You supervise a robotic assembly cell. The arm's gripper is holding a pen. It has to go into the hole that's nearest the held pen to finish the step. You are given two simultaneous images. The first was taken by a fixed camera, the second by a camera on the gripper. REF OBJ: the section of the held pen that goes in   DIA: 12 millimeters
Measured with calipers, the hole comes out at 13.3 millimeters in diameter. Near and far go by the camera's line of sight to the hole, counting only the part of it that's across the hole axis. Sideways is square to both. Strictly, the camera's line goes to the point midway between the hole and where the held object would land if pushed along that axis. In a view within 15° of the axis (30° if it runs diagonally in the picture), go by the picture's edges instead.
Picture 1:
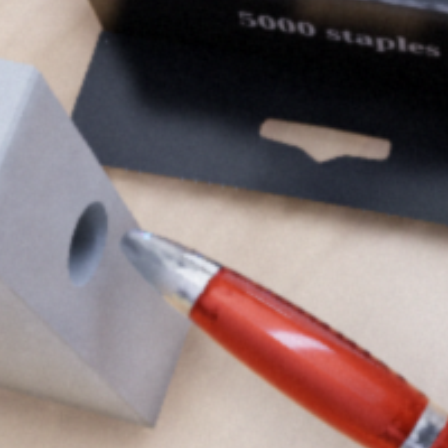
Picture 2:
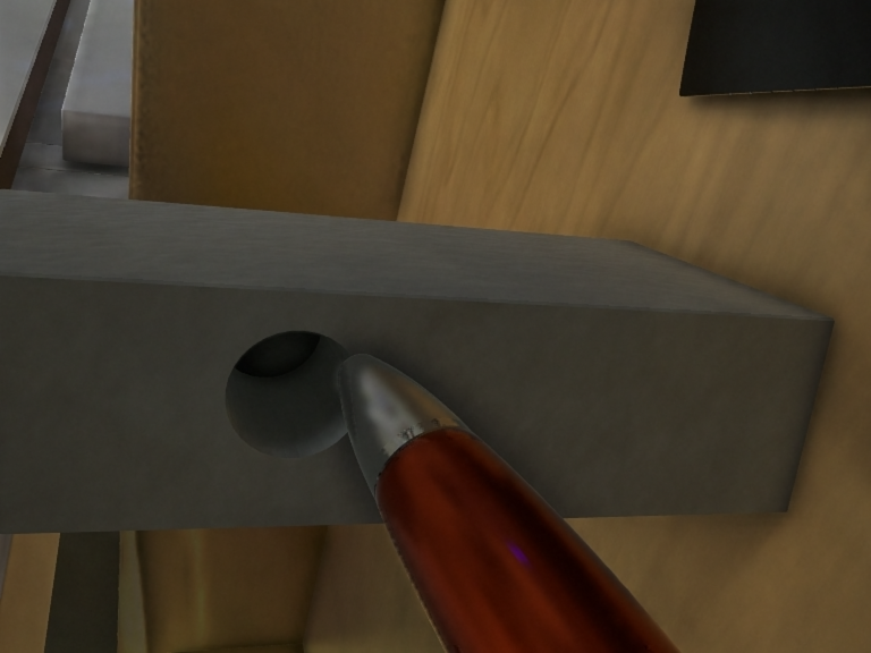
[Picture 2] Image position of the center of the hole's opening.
[295, 395]

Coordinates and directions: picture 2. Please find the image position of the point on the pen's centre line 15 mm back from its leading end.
[429, 473]

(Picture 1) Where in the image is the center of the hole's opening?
[88, 244]

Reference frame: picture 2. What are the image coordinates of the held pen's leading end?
[355, 368]

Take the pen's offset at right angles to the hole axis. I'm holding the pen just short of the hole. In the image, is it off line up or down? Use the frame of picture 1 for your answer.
up

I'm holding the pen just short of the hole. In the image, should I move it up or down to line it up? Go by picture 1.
down

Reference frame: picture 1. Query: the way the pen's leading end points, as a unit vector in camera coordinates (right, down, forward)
[-0.83, -0.56, -0.01]

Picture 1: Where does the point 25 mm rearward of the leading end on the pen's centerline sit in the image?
[259, 328]

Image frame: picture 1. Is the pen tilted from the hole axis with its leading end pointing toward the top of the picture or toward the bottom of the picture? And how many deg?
20.3° up

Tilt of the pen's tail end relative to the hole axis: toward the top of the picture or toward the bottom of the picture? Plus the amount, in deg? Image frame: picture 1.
20.3° down

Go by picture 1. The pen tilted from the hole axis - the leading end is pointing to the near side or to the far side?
near side

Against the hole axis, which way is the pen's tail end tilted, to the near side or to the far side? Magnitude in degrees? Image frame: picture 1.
9.7° to the far side

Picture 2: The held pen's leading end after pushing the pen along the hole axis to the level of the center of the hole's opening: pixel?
[348, 358]

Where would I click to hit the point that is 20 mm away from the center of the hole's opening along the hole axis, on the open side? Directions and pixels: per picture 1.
[214, 275]

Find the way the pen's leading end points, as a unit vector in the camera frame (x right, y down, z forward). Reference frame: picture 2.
[-0.47, -0.54, 0.70]

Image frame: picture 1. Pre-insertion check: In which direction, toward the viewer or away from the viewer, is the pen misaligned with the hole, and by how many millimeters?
Away from the viewer, 5.8 mm

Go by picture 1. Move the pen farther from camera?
No

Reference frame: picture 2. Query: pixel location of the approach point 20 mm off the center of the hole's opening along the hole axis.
[332, 488]

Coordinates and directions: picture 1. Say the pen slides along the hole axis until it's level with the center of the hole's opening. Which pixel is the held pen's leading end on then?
[106, 232]

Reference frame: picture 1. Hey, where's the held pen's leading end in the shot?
[124, 236]

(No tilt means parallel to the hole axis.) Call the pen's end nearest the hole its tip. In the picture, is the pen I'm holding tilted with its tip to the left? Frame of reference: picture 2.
Yes

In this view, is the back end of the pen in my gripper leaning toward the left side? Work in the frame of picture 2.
No
